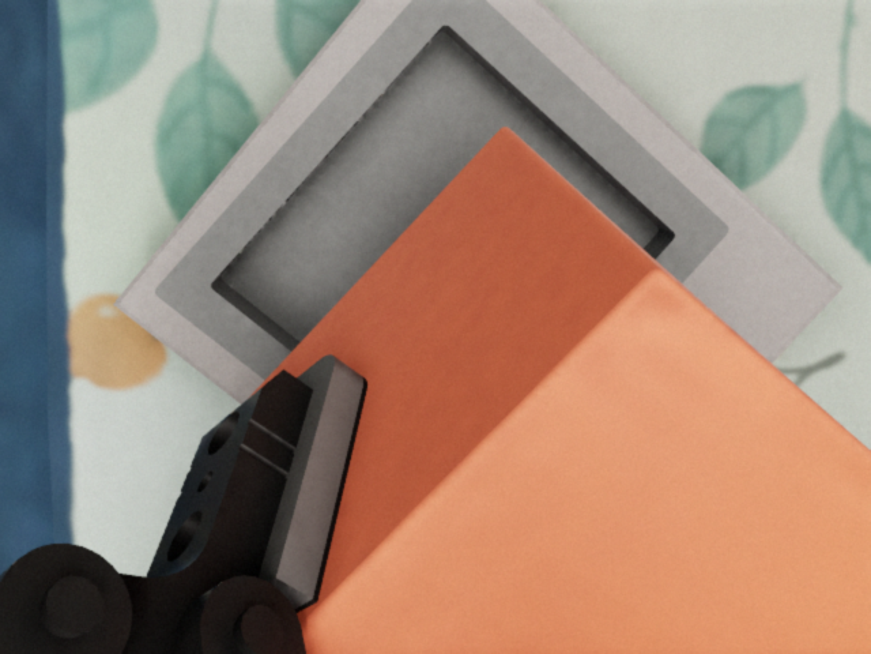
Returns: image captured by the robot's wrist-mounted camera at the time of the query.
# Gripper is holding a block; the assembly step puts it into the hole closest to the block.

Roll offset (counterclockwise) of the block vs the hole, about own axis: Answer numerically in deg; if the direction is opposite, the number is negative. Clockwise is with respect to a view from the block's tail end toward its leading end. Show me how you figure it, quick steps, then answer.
Across its leading end, its midline runs from (365, 517) to (628, 236)
Matched to the hole, that would run from (363, 516) to (629, 238)
So it's rolled about 1° counterclockwise
Answer: 1

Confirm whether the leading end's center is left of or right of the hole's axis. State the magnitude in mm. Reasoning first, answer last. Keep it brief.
Leading end at (490, 383), hole at (444, 260)
Gap along the axis ≈ 37.0 mm
Pushed straight in, it lands at (472, 339)
Its miss has a component of 27.5 px right
Scale that way ≈ 4.51 px/mm
Offset = 27.5 / 4.51 = 6.1 mm
Answer: 6.1 mm right

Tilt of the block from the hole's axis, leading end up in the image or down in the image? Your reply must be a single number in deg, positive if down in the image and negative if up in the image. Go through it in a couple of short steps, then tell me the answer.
Leading end at (490, 383)
50 mm back along its center line: (575, 556)
If it were straight, that would be at (534, 485)
The difference has a component of 77.1 px down in the image
At about 7.08 px/mm, that's 77.1 / 7.08 = 10.9 mm
Its tail end leans asin(10.9 / 50) = 13° that way, so its leading end points up in the image
Answer: -13

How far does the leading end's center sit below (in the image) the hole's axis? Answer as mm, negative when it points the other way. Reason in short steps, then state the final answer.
Leading end at (490, 383), hole at (444, 260)
Gap along the axis ≈ 37.0 mm
Pushed straight in, it lands at (472, 339)
Its miss has a component of 78.8 px down in the image
Scale that way ≈ 4.46 px/mm
Offset = 78.8 / 4.46 = 17.7 mm
Answer: 17.7

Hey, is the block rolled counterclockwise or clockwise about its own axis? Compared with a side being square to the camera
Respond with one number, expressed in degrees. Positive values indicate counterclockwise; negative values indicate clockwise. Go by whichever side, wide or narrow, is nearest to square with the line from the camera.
24

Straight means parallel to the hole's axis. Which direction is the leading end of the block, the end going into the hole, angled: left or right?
left
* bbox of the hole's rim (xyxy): [210, 14, 677, 482]
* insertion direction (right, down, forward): [-0.05, -0.21, 0.98]
